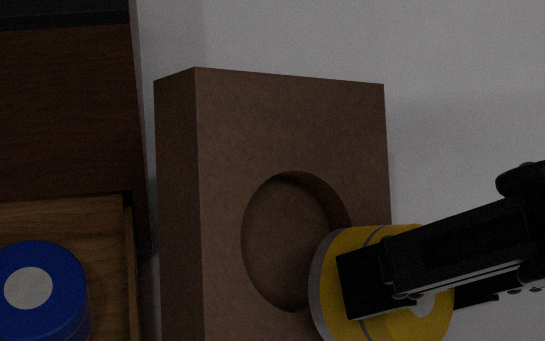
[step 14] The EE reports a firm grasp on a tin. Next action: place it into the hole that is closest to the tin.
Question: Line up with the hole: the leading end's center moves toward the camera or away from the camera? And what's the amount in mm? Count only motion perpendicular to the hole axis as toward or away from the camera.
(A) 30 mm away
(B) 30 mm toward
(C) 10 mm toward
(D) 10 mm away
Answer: C
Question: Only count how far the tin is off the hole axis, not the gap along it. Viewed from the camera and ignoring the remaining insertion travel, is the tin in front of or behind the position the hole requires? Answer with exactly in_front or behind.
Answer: behind
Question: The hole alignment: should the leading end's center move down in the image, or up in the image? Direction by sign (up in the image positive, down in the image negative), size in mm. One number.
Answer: +16
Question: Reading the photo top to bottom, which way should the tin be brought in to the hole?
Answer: Toward the top
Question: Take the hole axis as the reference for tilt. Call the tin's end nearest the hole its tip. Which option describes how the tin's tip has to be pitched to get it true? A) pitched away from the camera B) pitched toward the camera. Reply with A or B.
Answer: A
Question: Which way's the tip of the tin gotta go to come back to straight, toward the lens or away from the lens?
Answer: Away
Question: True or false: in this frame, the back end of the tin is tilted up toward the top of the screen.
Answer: False
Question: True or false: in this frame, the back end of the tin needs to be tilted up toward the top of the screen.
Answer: True
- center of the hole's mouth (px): [299, 241]
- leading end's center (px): [346, 289]
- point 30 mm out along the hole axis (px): [362, 235]
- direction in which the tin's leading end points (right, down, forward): [-0.75, 0.08, 0.66]
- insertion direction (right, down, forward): [-0.58, 0.12, 0.81]
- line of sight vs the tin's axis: 53°
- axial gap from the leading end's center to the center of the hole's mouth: 8 mm
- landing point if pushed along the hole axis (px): [329, 290]
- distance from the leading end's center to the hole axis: 19 mm
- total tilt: 13°
